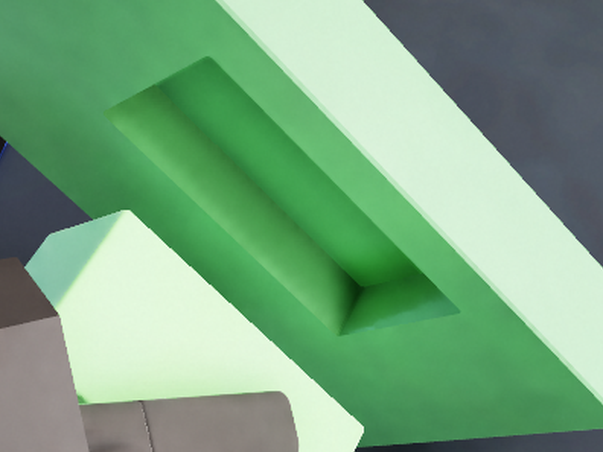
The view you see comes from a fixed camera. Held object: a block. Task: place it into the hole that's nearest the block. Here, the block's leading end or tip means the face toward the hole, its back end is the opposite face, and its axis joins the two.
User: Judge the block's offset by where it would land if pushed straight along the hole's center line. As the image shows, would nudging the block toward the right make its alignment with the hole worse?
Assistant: No
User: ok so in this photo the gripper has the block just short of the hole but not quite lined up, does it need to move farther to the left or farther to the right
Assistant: farther to the right
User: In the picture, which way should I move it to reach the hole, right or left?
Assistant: right
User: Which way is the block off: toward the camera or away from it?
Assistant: Away from the camera, 12.8 mm.
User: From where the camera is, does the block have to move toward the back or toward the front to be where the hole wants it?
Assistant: front
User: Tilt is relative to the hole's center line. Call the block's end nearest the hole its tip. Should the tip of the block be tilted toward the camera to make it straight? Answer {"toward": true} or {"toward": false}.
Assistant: {"toward": false}
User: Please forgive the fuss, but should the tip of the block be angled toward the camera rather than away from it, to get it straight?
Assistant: No
